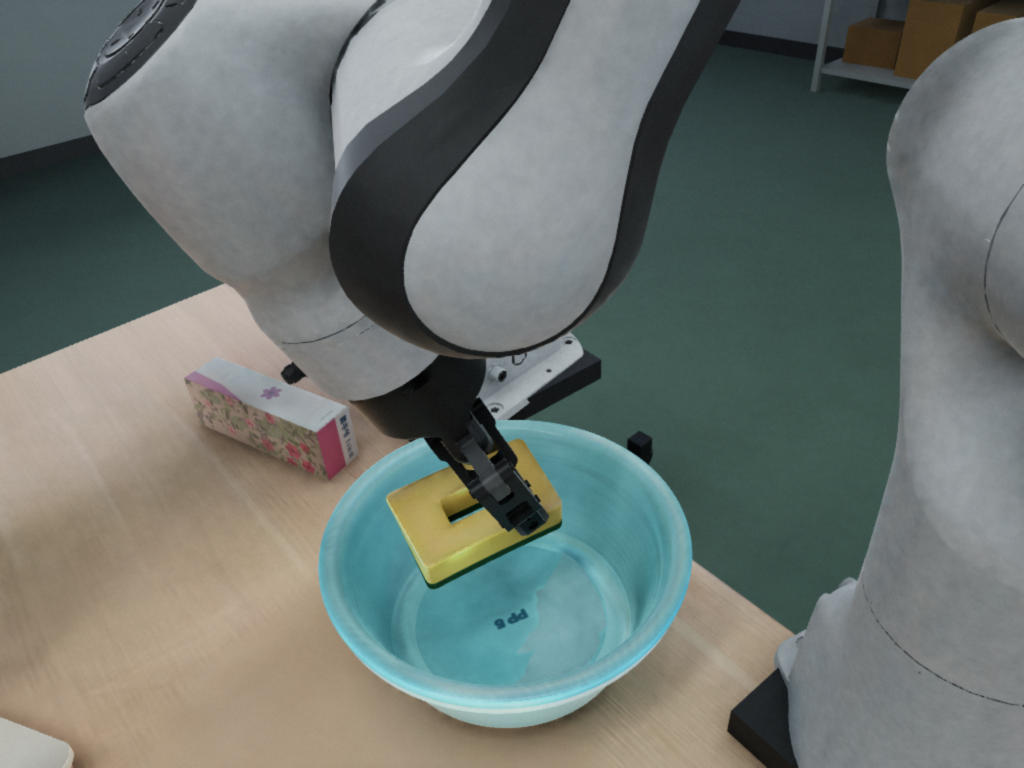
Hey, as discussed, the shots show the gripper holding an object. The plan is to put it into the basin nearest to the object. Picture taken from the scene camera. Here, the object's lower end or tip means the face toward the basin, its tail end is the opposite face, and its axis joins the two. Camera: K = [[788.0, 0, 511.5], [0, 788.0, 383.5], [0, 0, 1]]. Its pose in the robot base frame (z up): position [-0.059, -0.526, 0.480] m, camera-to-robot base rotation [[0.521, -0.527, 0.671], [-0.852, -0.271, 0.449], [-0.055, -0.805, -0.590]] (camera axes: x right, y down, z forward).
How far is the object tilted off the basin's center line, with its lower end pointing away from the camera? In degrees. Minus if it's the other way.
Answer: 9
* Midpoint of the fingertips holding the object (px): [512, 489]

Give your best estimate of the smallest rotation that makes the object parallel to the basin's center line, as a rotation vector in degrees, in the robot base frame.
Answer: [-2, 9, 0]

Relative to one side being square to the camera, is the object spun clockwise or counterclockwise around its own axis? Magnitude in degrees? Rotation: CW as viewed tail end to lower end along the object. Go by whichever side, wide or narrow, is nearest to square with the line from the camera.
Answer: 15 degrees counterclockwise
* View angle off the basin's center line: 42 degrees

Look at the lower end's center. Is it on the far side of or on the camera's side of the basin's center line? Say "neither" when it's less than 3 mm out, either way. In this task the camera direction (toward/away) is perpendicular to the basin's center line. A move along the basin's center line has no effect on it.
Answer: Far side

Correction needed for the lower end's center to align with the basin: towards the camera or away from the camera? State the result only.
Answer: Towards

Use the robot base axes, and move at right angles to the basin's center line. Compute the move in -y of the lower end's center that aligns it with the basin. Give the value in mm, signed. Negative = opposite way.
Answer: 20.4
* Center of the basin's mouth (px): [504, 544]
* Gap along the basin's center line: 10.1 mm
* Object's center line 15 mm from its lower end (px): [476, 509]

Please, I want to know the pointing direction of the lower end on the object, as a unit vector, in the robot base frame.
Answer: [0.15, 0.04, -0.99]
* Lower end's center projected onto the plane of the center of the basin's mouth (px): [480, 533]
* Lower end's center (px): [478, 522]
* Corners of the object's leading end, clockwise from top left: [394, 519], [521, 461], [565, 526], [430, 592]

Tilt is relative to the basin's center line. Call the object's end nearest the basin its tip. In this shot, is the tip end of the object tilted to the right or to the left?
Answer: It's tilted to the right.

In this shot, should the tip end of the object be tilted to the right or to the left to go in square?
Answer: It should be tilted to the left.
